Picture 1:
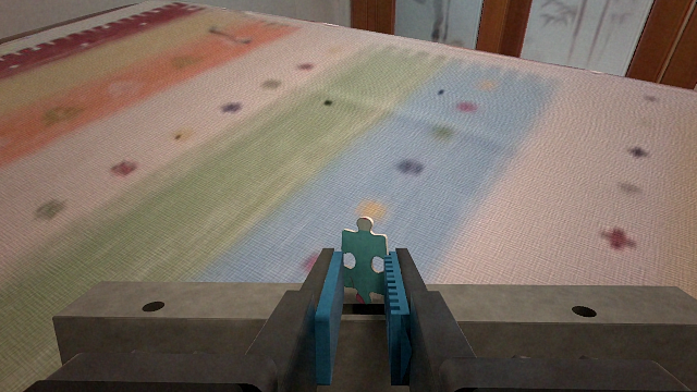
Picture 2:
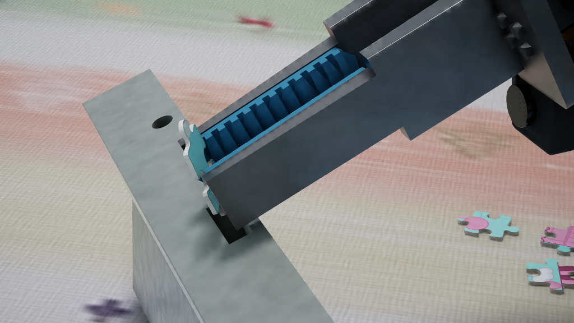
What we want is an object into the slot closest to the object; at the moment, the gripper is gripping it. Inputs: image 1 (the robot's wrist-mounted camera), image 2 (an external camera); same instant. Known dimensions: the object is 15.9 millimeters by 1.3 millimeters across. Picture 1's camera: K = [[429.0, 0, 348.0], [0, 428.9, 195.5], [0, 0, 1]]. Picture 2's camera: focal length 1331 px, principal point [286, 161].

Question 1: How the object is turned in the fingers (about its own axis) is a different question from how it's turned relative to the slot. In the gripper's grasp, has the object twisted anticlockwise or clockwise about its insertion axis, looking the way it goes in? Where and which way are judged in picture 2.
Clockwise
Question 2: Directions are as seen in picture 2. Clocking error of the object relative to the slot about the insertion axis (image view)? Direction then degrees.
CW 24 deg
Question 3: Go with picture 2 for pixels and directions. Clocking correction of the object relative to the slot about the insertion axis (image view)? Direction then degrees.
CCW 24 deg
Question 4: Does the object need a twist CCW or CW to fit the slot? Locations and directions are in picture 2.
It needs a 24° twist CCW.
